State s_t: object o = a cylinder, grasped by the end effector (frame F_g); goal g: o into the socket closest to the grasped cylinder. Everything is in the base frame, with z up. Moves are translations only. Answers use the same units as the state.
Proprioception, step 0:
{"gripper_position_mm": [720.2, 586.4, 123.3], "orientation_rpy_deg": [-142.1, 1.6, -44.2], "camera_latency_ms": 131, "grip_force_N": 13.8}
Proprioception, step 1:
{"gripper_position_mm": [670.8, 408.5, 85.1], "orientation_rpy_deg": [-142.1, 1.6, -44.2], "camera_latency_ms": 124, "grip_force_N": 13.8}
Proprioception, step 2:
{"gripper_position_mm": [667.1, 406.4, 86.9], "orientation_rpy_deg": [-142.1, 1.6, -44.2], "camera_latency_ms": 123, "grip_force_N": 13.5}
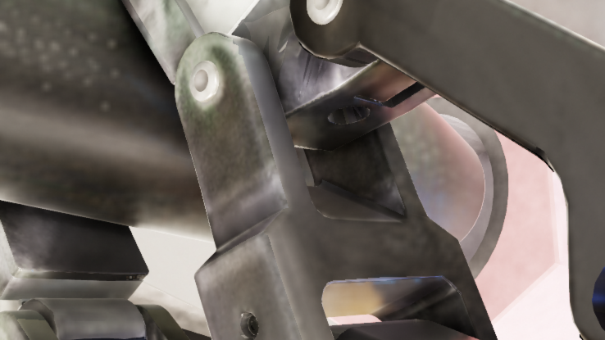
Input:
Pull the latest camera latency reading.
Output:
123 ms
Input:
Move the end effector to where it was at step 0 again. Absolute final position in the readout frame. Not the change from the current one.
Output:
[720.2, 586.4, 123.3]
